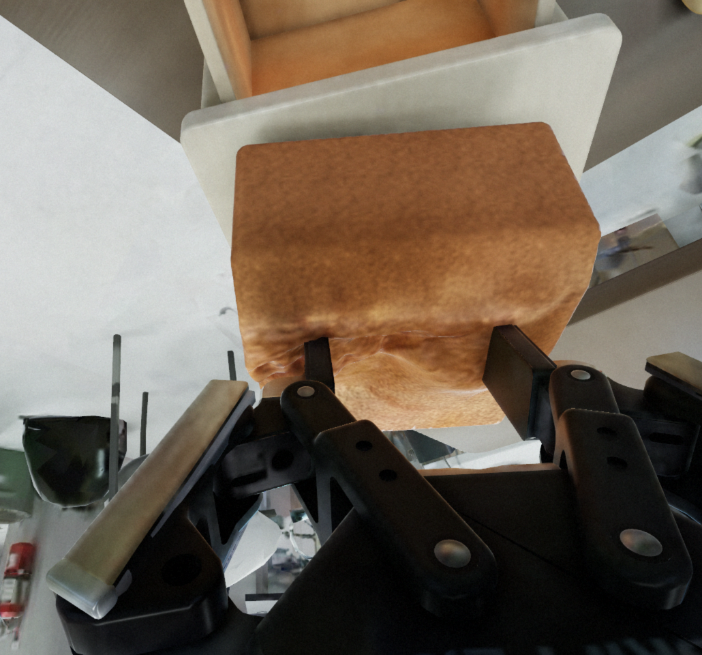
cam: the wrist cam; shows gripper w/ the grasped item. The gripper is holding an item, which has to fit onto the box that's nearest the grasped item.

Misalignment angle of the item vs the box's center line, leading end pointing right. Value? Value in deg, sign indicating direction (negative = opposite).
1.0
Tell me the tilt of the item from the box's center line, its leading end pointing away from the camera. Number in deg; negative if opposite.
0.8
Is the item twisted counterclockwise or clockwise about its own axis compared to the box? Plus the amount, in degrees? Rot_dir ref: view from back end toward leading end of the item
9.3 deg clockwise
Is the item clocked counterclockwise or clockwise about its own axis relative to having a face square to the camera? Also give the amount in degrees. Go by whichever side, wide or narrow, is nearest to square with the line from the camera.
11.2 deg clockwise
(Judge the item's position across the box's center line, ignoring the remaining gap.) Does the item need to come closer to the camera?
No.
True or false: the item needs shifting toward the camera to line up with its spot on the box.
False
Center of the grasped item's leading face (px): [377, 245]
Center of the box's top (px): [398, 238]
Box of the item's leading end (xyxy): [237, 118, 546, 327]
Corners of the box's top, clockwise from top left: [172, 131], [632, 22], [543, 306], [277, 350]
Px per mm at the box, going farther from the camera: 1.5
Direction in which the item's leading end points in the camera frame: [-0.04, -0.82, 0.56]
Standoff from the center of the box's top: 14.4 mm
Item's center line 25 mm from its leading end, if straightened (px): [387, 293]
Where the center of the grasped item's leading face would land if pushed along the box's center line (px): [372, 220]
